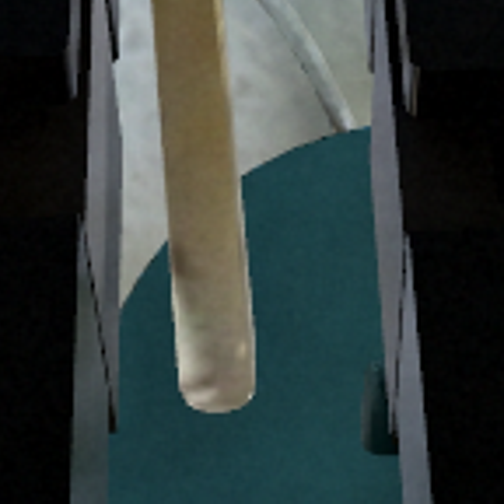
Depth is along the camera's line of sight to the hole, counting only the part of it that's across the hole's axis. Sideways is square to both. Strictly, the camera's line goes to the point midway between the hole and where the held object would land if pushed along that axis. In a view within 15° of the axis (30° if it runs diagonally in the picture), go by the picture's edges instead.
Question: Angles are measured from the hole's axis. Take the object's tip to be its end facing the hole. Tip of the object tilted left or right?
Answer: Left

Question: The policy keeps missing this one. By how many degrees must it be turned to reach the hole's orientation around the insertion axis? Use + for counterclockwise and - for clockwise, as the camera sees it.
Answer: -9°

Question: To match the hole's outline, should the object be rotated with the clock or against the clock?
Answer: with

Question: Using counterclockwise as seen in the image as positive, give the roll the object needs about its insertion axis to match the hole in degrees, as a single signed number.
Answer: -9

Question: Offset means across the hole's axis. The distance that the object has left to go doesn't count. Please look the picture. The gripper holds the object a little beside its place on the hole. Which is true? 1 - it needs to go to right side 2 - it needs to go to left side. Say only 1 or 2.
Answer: 1

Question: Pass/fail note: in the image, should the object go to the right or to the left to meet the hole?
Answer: To the right

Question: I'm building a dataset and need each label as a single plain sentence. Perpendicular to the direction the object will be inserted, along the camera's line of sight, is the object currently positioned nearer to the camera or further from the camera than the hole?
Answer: It is positioned nearer to the camera.

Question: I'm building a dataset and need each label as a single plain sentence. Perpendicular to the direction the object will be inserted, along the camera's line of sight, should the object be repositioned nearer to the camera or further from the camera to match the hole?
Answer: It should be repositioned further from the camera.

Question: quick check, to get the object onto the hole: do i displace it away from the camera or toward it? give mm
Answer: away from the camera, 7.0 mm

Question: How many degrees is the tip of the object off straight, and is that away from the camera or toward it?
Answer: 10°, toward the camera

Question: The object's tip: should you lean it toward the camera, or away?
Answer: away

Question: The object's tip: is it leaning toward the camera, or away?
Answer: toward
